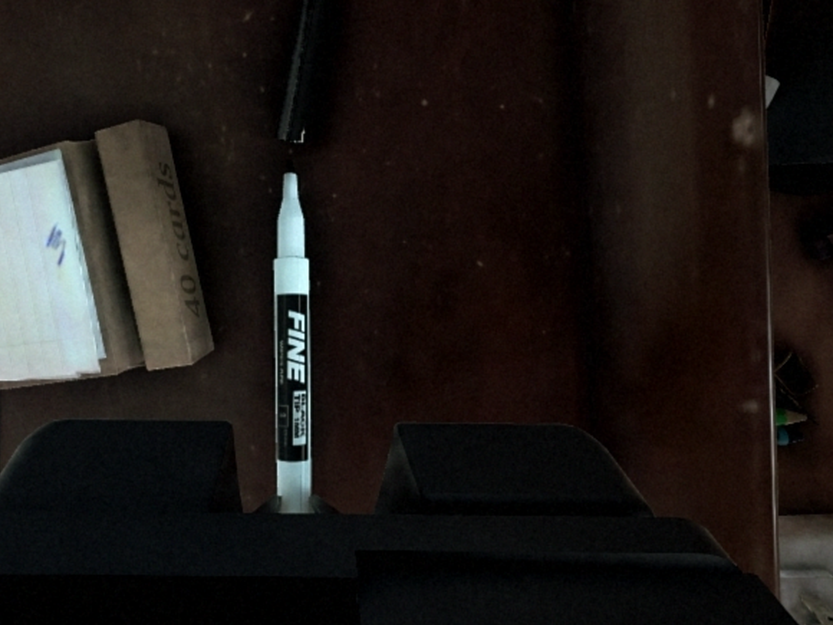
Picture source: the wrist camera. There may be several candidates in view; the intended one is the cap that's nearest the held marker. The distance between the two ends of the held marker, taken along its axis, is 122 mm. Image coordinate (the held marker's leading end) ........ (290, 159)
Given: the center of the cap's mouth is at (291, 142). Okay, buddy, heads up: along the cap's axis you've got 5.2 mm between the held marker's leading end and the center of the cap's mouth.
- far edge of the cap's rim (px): (291, 142)
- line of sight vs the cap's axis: 88°
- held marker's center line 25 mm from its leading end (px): (291, 234)
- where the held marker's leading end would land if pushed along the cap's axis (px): (292, 143)
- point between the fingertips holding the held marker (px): (293, 508)

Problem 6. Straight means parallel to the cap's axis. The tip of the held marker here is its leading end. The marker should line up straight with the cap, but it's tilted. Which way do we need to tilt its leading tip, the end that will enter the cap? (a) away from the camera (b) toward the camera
b

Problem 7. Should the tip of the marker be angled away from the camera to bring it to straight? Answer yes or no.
no
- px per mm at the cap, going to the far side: 0.1

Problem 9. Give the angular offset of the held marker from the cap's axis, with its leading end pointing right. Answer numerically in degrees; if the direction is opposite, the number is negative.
-10

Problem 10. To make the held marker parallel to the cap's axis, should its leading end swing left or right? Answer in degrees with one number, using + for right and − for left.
10
